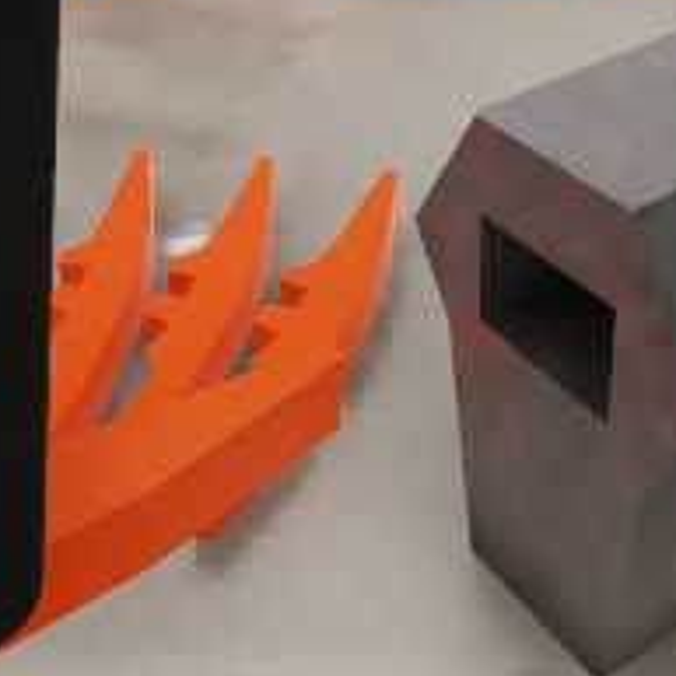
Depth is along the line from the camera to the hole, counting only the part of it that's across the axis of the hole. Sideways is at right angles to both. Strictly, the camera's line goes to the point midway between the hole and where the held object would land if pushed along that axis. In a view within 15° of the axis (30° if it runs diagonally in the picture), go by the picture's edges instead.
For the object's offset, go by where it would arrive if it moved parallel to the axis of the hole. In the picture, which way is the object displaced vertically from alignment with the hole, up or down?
Up
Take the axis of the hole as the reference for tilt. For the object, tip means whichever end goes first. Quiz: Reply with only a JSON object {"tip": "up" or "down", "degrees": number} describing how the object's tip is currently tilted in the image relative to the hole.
{"tip": "down", "degrees": 3}
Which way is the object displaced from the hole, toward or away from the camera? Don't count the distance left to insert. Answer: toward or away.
toward
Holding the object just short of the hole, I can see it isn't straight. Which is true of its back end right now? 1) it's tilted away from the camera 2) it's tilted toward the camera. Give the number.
2
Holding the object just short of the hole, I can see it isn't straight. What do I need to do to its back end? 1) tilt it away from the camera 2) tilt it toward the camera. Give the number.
1
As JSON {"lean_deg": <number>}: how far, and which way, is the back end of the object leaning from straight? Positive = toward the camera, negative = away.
{"lean_deg": 3}
